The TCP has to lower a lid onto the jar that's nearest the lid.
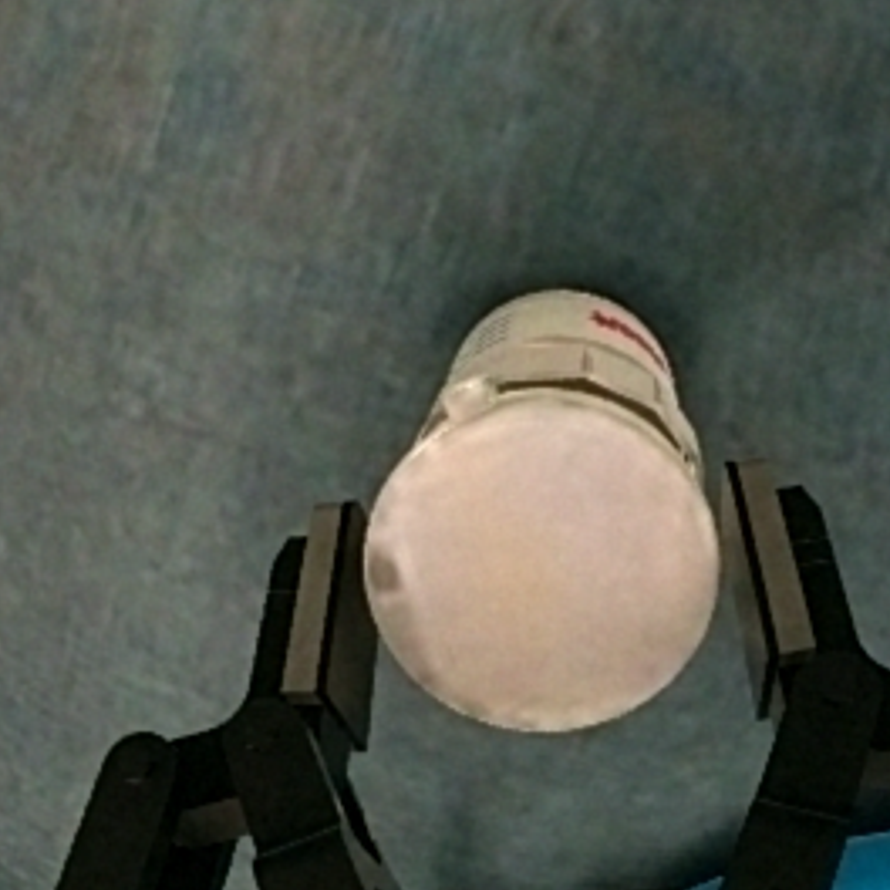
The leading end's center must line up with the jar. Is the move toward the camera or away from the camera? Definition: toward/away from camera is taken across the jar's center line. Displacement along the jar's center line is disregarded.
Toward
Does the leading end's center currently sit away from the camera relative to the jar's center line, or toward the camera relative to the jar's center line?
Away
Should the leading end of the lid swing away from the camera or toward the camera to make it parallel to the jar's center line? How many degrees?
Toward, 17.6 degrees
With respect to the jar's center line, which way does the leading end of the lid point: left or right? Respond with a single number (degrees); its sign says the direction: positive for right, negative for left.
+1.6
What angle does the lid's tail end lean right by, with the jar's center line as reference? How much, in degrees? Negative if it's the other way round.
-1.6
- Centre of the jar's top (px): [552, 506]
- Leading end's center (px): [544, 550]
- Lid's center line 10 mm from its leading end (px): [541, 569]
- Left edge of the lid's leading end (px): [382, 535]
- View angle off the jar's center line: 32.2 degrees
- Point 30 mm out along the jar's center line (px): [544, 619]
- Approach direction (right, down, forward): [0.10, -0.26, 0.96]
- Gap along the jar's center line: 0.009 m
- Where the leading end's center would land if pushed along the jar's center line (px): [547, 518]
